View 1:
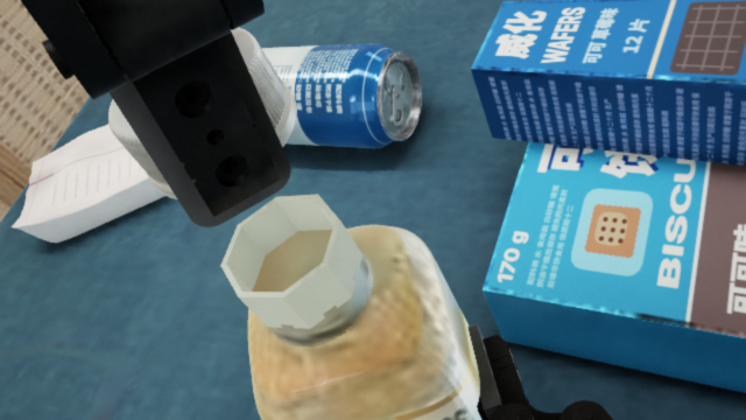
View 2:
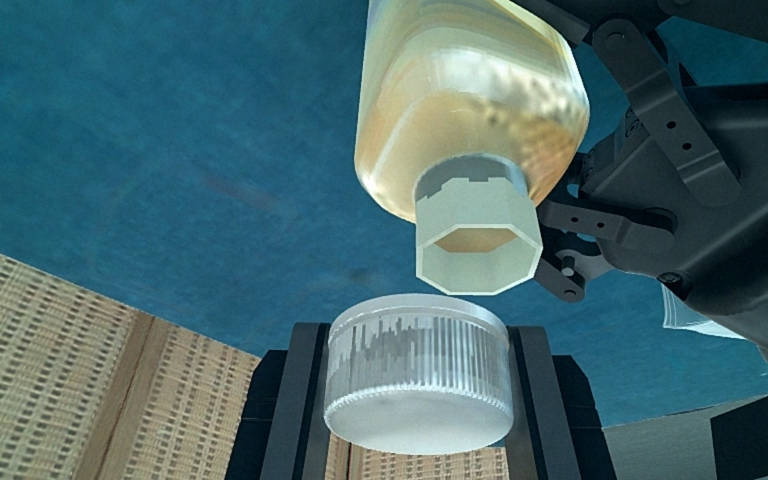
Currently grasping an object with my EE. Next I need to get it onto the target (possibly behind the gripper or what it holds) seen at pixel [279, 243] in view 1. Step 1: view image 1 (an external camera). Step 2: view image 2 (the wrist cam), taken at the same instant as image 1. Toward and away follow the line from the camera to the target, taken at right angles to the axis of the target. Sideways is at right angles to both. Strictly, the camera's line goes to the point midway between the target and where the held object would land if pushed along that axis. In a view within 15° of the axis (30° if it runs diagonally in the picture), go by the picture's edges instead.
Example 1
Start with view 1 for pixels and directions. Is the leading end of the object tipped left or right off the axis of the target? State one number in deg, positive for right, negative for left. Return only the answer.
-0.7
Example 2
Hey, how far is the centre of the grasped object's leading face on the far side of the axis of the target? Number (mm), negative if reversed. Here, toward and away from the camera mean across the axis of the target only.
14
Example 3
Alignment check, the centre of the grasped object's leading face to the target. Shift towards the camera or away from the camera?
Towards
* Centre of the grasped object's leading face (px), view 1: (223, 137)
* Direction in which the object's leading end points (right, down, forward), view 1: [0.35, 0.61, 0.71]
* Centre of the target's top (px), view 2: (476, 263)
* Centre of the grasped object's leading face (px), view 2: (417, 341)
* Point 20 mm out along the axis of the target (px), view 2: (483, 338)
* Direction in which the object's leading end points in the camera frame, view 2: [0.04, -0.78, 0.63]
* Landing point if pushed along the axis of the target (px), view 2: (417, 251)
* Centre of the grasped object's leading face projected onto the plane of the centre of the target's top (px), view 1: (271, 200)
